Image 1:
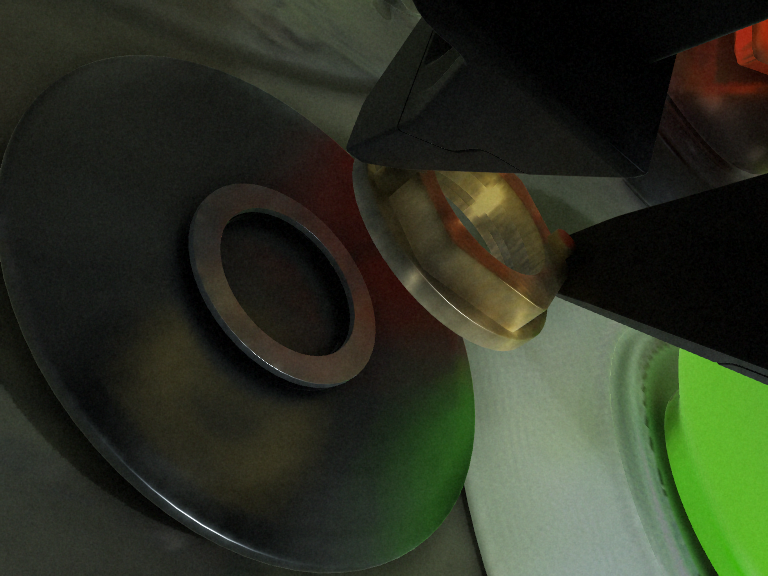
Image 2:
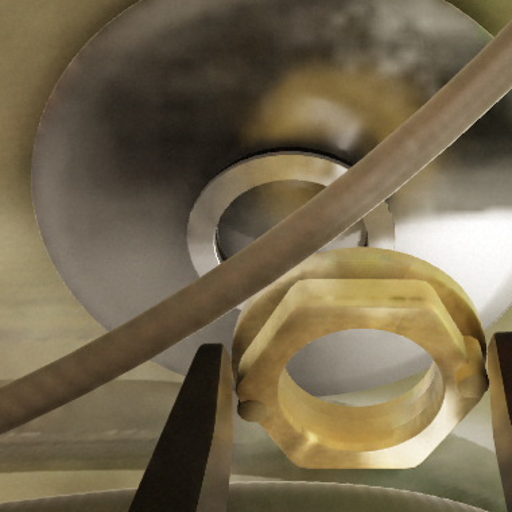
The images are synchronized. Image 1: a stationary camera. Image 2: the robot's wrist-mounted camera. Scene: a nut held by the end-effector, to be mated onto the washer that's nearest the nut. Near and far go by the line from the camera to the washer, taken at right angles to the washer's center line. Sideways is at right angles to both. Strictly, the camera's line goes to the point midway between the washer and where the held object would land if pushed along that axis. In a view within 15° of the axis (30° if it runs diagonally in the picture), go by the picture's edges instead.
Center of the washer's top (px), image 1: (291, 279)
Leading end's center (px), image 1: (446, 242)
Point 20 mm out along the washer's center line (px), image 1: (360, 225)
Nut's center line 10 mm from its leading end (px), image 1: (487, 210)
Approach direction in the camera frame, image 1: [-0.68, 0.49, 0.54]
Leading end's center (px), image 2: (358, 349)
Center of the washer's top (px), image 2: (291, 244)
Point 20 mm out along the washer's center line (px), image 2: (289, 308)
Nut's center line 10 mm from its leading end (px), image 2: (360, 389)
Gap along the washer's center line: 29 mm
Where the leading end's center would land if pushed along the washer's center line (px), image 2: (351, 250)
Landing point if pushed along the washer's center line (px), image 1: (340, 318)

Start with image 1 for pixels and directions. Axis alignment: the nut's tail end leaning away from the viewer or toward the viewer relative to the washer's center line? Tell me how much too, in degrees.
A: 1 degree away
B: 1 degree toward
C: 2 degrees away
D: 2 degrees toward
C

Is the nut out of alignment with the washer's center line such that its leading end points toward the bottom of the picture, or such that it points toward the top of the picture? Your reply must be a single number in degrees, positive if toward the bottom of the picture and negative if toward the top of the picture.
3

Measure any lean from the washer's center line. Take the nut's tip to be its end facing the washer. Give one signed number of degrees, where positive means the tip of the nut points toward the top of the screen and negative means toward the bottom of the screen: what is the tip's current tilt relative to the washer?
-3

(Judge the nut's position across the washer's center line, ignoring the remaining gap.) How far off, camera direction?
5 mm too far from the camera.

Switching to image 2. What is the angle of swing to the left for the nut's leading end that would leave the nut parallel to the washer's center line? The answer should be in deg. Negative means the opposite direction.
1

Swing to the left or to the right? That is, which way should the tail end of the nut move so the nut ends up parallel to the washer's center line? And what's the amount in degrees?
1 degree right
